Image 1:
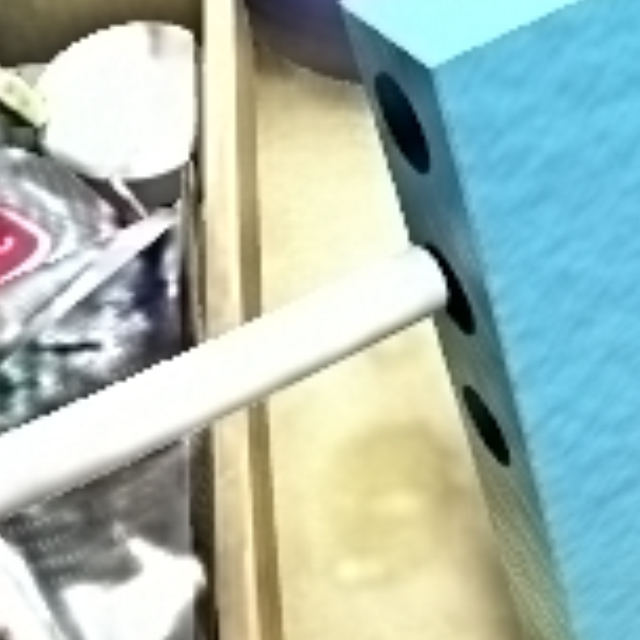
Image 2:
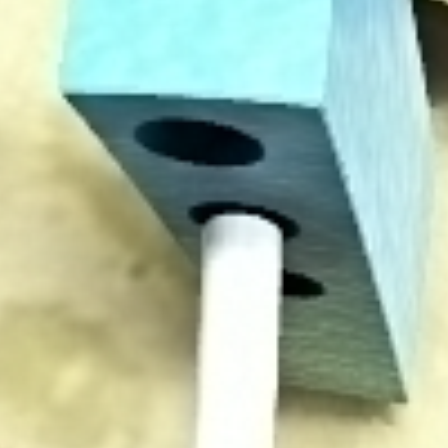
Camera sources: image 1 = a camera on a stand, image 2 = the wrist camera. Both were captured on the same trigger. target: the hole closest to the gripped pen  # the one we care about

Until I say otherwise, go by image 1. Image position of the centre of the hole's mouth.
(448, 289)
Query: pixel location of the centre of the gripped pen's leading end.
(430, 276)
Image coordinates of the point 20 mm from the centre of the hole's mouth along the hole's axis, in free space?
(300, 363)
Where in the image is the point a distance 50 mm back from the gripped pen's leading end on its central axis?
(40, 459)
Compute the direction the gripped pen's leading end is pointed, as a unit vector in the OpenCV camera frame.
[0.86, -0.36, 0.35]
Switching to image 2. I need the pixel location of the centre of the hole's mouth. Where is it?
(244, 221)
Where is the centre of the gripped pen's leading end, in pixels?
(242, 227)
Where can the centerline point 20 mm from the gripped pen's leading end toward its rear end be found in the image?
(235, 388)
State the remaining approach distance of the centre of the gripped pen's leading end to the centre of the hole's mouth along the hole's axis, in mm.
2 mm
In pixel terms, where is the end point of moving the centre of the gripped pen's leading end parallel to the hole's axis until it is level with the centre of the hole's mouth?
(244, 212)
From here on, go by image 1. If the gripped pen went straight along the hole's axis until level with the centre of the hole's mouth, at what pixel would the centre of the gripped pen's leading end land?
(444, 269)
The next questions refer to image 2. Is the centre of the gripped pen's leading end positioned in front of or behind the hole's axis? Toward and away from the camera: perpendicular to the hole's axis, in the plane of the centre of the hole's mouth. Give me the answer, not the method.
in front
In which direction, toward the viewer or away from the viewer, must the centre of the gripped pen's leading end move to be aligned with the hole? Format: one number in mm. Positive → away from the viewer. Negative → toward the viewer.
+4
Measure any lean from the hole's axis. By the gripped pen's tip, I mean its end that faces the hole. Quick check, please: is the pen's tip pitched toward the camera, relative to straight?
No
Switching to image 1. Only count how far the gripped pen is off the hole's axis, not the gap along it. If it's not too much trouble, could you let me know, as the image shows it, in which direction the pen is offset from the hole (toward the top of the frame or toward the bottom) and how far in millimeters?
Toward the top of the frame, 2 mm
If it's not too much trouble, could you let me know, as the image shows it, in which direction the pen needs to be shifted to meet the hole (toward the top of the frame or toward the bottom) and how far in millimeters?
Toward the bottom of the frame, 2 mm
